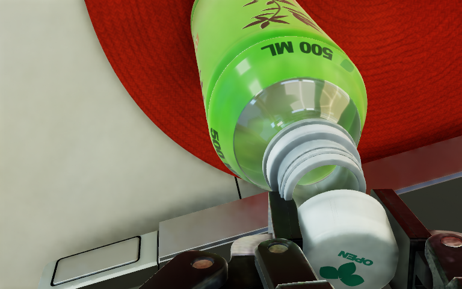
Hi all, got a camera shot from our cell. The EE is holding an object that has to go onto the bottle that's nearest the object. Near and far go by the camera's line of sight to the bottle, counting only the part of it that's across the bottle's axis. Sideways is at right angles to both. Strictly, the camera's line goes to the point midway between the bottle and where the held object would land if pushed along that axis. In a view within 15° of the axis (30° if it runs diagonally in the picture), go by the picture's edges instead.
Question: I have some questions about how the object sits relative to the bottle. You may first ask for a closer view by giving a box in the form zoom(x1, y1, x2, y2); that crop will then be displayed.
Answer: zoom(230, 119, 400, 289)
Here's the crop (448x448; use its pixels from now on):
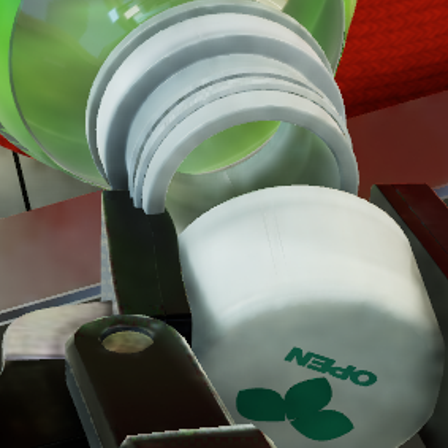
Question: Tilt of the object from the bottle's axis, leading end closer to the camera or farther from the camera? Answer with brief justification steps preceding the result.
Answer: Leading end at [282, 278]
10 mm back along its center line: [298, 342]
If it were straight, that would be at [308, 334]
The difference has a component of 3.7 px farther from the camera
At about 6.81 px/mm, that's 3.7 / 6.81 = 0.5 mm
Its rear end leans asin(0.5 / 10) = 3° that way, so its leading end points closer to the camera
Answer: Closer
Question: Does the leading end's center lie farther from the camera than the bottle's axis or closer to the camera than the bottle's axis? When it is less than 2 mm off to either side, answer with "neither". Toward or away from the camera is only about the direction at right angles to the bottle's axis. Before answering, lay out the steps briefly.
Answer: Leading end at [282, 278], bottle at [253, 199]
Gap along the axis ≈ 5.1 mm
Pushed straight on, it lands at [270, 252]
Its miss has a component of 55.0 px farther from the camera
Scale that way ≈ 6.7 px/mm
Offset = 55.0 / 6.7 = 8.2 mm
Answer: Farther
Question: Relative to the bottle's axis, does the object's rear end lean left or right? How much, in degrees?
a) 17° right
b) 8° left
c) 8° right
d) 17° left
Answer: b
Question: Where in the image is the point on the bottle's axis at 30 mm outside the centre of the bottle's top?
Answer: [337, 374]
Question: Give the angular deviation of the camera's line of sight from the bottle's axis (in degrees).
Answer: 38
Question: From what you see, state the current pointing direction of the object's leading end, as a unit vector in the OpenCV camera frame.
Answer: [0.00, -0.58, 0.82]
